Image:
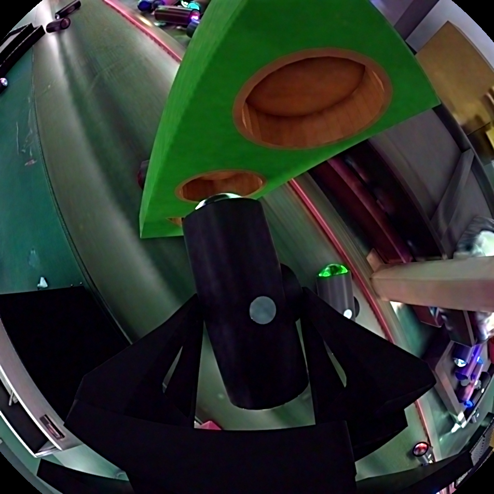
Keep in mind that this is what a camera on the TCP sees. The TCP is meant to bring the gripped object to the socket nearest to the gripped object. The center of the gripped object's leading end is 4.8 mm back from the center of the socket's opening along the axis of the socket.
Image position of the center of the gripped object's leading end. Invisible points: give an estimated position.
x=217, y=197
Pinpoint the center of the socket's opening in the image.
x=221, y=189
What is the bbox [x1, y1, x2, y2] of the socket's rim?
[179, 171, 261, 202]
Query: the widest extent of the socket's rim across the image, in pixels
82
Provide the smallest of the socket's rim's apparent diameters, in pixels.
29
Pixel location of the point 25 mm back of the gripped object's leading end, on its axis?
x=228, y=241
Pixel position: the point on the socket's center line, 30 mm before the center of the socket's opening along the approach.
x=228, y=242
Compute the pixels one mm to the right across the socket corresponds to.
1.8
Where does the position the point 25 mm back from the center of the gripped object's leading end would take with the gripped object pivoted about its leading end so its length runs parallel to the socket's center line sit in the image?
x=223, y=243
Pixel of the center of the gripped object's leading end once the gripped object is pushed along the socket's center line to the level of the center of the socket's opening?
x=216, y=189
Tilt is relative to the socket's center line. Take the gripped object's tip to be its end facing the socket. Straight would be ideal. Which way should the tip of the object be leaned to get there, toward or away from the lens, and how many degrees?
Toward the lens, 6°
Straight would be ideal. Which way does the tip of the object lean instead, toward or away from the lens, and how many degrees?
Away from the lens, 6°
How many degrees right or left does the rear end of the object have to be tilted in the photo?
7° left.
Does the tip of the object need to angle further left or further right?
Further right
